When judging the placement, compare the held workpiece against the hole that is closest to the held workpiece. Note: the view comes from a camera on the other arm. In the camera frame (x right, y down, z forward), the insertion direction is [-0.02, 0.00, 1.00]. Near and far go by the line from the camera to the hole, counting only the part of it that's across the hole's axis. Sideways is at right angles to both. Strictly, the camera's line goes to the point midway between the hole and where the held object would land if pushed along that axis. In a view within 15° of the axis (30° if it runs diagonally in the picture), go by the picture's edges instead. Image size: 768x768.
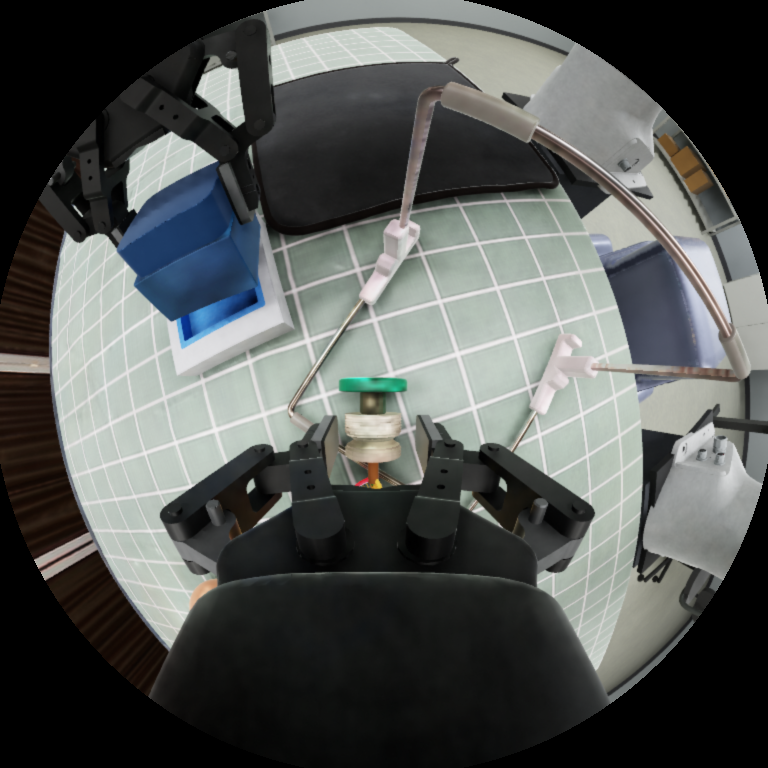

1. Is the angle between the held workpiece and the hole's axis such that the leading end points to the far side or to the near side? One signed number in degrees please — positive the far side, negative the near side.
-13

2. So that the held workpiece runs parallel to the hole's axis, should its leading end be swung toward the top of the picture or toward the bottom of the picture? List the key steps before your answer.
Leading end at (215, 268)
50 mm back along its center line: (178, 211)
If it were straight, that would be at (168, 234)
The difference has a component of 26.7 px toward the top of the picture
At about 1.95 px/mm, that's 26.7 / 1.95 = 13.7 mm
Its tail end leans asin(13.7 / 50) = 16° that way, so its leading end points toward the bottom of the picture
Answer: Up

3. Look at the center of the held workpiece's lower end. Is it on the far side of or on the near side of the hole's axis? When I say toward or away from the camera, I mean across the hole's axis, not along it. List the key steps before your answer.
Leading end at (215, 268), hole at (210, 282)
Gap along the axis ≈ 14.2 mm
Pushed straight in, it lands at (226, 276)
Its miss has a component of 9.5 px to the near side
Scale that way ≈ 1.0 px/mm
Offset = 9.5 / 1.0 = 9.5 mm
Answer: Near side

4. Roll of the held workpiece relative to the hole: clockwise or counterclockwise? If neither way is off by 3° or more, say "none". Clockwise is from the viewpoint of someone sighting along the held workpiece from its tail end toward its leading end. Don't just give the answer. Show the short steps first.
Across its leading end, its midline runs from (178, 286) to (259, 252)
Matched to the hole, that would run from (177, 289) to (259, 249)
So it's rolled about 5° clockwise
Answer: Clockwise

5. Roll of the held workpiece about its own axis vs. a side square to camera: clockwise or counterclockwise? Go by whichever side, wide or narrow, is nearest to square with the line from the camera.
Clockwise
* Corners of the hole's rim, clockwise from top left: (174, 268), (242, 228), (258, 302), (184, 341)
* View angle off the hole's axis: 42°
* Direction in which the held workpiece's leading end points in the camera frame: [0.02, 0.35, 0.94]
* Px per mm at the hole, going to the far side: 1.0
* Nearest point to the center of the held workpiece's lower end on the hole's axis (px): (199, 275)
